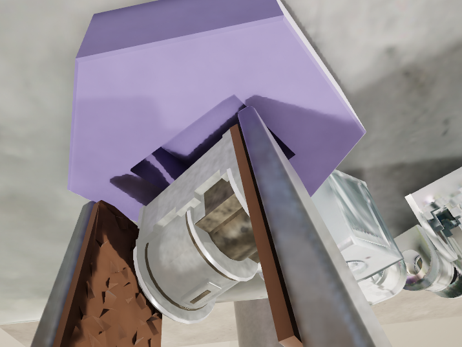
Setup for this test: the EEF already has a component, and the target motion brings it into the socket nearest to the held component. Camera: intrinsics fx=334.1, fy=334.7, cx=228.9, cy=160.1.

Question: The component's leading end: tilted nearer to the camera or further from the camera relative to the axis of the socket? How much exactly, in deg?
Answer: further, 11 degrees
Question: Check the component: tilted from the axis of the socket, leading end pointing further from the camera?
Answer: yes
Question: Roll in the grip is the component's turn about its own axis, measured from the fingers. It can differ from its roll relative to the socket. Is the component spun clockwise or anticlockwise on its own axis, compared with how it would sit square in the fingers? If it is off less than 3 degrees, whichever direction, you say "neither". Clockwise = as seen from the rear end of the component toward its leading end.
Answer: anticlockwise
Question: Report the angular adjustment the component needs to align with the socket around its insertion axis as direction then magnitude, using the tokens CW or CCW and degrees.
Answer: CW 4
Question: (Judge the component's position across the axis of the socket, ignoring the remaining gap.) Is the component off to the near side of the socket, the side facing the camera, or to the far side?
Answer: far
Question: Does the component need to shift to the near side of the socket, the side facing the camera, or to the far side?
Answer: near
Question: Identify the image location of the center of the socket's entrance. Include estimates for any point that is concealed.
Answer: (214, 162)
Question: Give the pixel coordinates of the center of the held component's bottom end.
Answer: (218, 196)
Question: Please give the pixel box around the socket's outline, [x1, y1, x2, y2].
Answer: [128, 92, 296, 212]
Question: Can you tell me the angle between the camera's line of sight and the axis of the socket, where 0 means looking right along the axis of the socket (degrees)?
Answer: 47 degrees
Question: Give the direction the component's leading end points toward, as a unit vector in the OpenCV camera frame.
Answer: [-0.10, -0.57, 0.81]
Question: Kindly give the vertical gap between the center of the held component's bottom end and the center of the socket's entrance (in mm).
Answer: 6 mm
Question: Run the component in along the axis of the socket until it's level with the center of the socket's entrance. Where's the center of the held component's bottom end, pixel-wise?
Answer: (216, 181)
